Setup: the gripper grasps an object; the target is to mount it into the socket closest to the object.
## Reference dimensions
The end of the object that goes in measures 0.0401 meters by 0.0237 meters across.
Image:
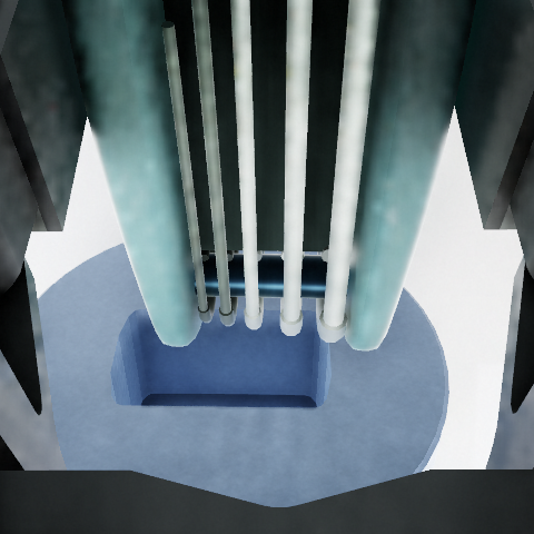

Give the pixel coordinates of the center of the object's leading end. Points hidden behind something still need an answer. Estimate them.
x=271, y=321
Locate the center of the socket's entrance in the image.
x=222, y=354
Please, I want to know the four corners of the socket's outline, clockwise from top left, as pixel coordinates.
x=124, y=308, x=326, y=310, x=333, y=408, x=103, y=405
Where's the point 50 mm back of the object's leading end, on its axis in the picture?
x=270, y=58
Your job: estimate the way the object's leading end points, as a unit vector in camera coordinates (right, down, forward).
[0.02, 0.67, 0.74]
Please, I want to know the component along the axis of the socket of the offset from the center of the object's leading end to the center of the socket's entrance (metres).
0.019 m
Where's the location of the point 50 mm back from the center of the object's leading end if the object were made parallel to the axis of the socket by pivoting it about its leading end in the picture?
x=274, y=32
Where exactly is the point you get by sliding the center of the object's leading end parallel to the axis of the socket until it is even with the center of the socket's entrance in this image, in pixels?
x=270, y=395
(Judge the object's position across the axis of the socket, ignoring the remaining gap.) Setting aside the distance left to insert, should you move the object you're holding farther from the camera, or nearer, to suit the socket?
Farther
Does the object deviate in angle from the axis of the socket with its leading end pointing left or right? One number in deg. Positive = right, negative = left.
1
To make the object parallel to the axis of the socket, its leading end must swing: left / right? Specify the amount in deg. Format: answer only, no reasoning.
Left, 1°
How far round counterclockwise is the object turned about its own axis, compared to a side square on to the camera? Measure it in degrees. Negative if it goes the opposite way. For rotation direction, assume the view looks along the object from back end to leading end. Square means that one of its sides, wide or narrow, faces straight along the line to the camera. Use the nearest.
-2
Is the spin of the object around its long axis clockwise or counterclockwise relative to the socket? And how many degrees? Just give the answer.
Clockwise, 1°
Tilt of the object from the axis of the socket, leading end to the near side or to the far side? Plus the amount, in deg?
Far side, 7°
